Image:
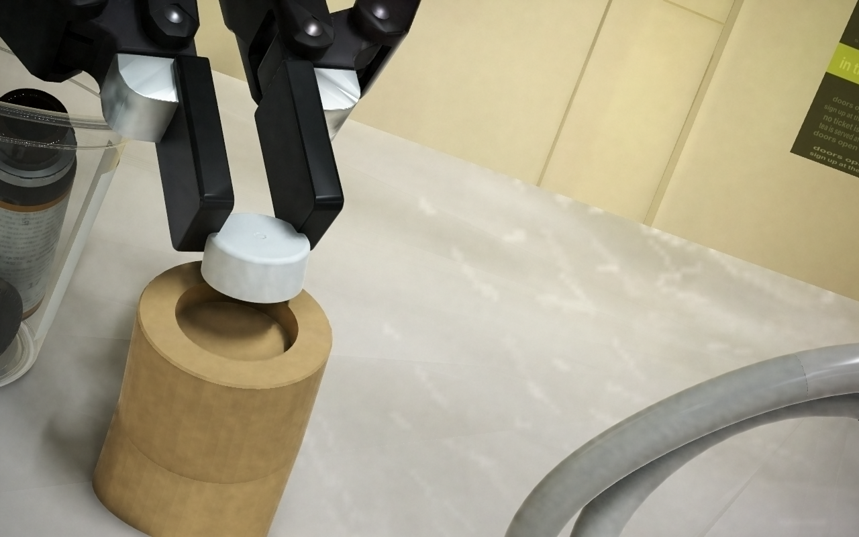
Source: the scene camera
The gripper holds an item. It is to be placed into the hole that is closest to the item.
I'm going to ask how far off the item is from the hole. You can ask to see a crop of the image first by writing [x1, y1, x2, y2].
[120, 170, 360, 410]
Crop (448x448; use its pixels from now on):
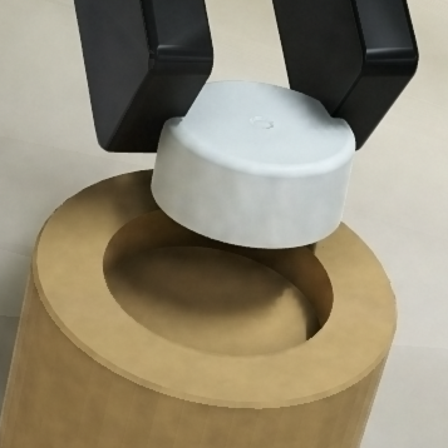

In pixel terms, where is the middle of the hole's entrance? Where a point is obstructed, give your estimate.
[219, 278]

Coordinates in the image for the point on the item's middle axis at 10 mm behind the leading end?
[261, 122]

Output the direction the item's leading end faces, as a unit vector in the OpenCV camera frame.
[-0.23, 0.87, 0.45]

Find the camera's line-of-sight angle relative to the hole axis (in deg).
52 degrees

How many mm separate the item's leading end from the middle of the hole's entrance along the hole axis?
5.4 mm

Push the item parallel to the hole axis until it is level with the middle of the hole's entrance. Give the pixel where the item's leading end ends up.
[237, 236]

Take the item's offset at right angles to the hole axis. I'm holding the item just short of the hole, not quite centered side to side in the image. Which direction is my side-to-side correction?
Leftward.

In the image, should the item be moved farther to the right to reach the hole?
No

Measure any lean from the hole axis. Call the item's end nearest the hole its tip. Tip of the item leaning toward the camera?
Yes

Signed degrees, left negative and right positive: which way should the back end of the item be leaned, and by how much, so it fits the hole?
+3°

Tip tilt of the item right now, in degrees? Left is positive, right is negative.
-3°

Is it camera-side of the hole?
No.

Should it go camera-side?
Yes.
